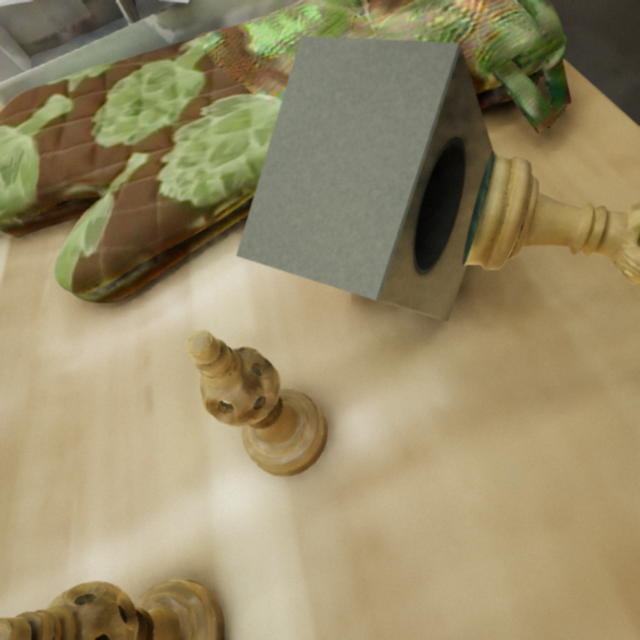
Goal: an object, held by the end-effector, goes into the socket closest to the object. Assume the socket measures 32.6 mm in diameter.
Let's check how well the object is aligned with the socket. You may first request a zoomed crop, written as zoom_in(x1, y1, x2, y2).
zoom_in(270, 40, 640, 410)
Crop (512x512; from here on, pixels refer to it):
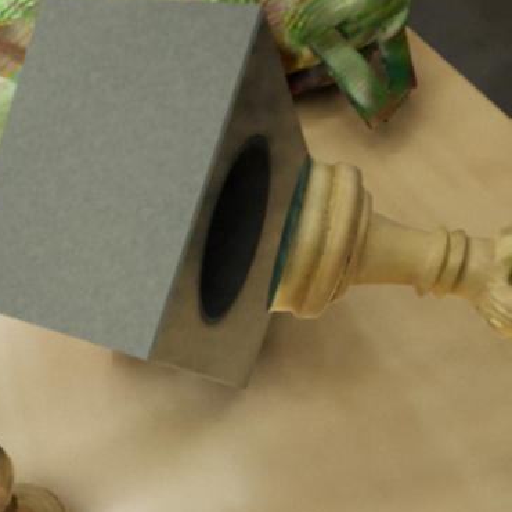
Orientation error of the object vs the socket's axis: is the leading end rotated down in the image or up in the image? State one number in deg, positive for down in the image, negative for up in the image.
1
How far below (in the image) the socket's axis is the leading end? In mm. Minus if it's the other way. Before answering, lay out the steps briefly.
Leading end at [286, 235], socket at [236, 234]
Gap along the axis ≈ 8.7 mm
Pushed straight in, it lands at [240, 226]
Its miss has a component of 8.3 px up in the image
Scale that way ≈ 5.52 px/mm
Offset = 8.3 / 5.52 = 1.5 mm
Answer: -1.5
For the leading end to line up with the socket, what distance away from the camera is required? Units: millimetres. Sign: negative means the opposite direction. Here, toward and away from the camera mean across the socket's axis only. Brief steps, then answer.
Leading end at [286, 235], socket at [236, 234]
Gap along the axis ≈ 8.7 mm
Pushed straight in, it lands at [240, 226]
Its miss has a component of 1.8 px away from the camera
Scale that way ≈ 1.52 px/mm
Offset = 1.8 / 1.52 = 1.2 mm
Answer: -1.2
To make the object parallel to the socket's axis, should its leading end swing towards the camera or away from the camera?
Away
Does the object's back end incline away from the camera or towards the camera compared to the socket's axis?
Away
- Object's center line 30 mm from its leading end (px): [461, 267]
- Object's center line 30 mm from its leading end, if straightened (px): [468, 272]
